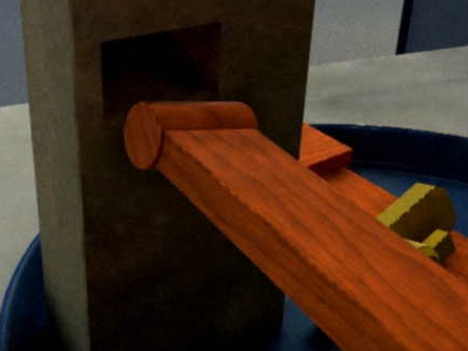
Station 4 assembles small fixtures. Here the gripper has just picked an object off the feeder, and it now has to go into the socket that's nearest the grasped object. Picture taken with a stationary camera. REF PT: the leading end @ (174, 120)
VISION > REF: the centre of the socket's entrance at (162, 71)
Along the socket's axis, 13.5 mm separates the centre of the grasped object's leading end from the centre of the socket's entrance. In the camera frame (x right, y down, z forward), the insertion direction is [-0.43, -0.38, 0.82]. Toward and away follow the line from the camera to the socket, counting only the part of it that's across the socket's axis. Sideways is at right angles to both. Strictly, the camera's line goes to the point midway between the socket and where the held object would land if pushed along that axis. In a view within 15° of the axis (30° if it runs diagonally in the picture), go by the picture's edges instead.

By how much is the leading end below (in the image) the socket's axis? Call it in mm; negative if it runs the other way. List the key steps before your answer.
Leading end at (174, 120), socket at (162, 71)
Gap along the axis ≈ 13.5 mm
Pushed straight in, it lands at (147, 99)
Its miss has a component of 31.8 px down in the image
Scale that way ≈ 4.22 px/mm
Offset = 31.8 / 4.22 = 7.5 mm
So: 7.5
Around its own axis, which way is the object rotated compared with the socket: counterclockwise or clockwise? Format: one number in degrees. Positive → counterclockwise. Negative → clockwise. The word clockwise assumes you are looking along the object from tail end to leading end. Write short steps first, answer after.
Across its leading end, its midline runs from (170, 137) to (179, 102)
Matched to the socket, that would run from (173, 136) to (176, 102)
So it's rolled about 13° clockwise
So: -13
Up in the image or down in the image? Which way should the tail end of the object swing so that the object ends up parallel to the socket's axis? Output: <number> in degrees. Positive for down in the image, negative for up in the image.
-2
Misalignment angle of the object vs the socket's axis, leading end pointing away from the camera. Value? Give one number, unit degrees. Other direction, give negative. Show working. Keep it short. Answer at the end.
If it were straight, the object would be seen about 38° from end-on
It's seen about 43° from end-on
Its tail end leans 43 - 38 = 5° farther from the camera, so its leading end points closer to the camera
So: -5
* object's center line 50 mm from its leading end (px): (330, 251)
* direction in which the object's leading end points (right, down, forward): [-0.46, -0.45, 0.76]
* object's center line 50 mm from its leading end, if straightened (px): (324, 234)
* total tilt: 5°
